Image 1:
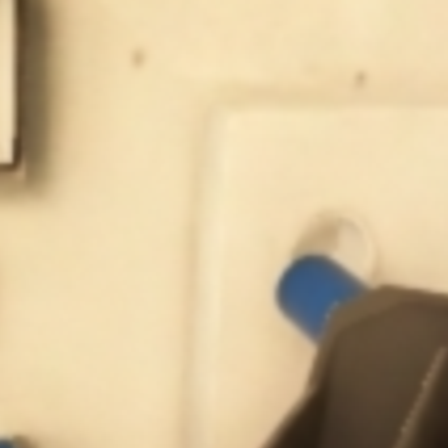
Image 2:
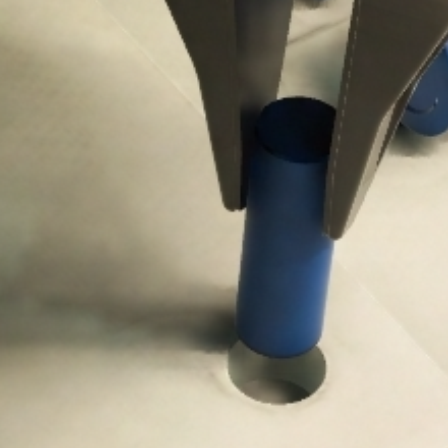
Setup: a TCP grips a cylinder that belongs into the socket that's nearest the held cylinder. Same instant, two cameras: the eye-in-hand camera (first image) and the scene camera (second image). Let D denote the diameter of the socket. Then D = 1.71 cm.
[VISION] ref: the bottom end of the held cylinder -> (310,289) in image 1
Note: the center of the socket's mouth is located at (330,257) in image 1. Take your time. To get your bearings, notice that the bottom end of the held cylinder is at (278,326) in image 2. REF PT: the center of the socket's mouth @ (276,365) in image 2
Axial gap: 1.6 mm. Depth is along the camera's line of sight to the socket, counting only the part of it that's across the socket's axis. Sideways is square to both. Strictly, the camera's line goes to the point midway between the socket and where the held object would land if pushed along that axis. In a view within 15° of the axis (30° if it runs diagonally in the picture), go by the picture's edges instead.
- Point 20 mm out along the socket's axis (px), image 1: (374,288)
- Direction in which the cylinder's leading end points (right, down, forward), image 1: [-0.39, -0.23, 0.89]
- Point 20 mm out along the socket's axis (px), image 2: (282,289)
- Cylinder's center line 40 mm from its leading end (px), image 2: (297,166)
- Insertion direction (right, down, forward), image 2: [-0.06, 0.66, 0.75]
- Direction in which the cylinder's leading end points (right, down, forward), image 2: [-0.08, 0.66, 0.75]
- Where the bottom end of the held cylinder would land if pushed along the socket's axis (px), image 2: (278,332)
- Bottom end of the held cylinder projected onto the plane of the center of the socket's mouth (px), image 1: (307,287)
